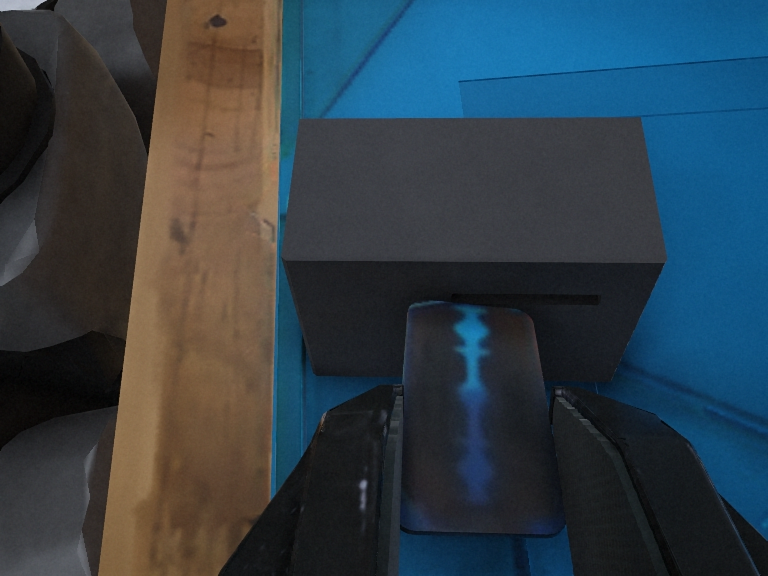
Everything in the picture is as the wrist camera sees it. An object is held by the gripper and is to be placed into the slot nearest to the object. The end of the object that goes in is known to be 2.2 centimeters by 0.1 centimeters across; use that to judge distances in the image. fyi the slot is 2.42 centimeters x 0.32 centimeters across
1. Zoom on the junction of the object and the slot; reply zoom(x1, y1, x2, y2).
zoom(250, 136, 690, 576)
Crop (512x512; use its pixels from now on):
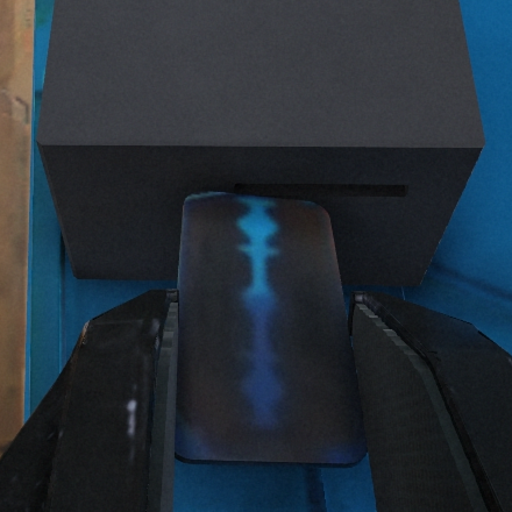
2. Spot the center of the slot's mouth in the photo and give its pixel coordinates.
(320, 190)
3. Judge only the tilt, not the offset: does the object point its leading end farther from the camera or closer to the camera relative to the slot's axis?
farther
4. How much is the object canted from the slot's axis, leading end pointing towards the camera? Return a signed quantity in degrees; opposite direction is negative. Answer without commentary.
-13
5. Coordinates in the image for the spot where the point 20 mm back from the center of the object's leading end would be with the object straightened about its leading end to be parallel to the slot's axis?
(259, 329)
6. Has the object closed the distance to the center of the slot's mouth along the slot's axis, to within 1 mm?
yes
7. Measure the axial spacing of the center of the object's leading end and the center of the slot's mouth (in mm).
1.0
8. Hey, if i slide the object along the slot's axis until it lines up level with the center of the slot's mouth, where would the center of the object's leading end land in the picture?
(256, 190)
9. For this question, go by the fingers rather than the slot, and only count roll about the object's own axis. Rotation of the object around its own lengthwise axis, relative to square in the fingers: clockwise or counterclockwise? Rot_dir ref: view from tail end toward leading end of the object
clockwise
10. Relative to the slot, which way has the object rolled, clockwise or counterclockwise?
clockwise
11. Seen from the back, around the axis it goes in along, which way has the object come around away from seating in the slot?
Clockwise
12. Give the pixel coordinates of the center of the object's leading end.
(256, 196)
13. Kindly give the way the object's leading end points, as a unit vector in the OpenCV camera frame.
[0.06, -0.70, 0.71]
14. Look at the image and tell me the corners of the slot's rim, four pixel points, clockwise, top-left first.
(234, 183), (410, 184), (405, 196), (233, 195)
